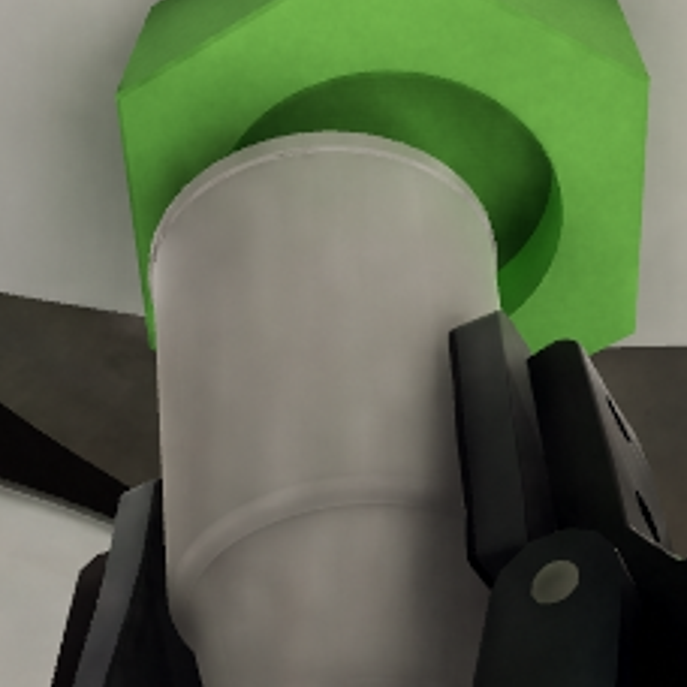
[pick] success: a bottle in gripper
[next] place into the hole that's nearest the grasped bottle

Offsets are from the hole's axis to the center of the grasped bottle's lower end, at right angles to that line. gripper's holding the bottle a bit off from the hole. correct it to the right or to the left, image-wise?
to the right

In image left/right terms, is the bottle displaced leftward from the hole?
Yes

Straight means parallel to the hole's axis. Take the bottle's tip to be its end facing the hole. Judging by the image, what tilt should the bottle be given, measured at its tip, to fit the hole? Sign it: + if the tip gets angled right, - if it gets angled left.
5°

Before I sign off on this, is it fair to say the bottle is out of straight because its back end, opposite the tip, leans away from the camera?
Yes

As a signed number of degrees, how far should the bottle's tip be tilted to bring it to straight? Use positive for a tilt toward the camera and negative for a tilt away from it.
-7°

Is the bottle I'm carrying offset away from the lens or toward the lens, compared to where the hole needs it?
It's offset away from the lens.

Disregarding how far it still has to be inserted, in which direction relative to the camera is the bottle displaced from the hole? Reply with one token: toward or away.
away
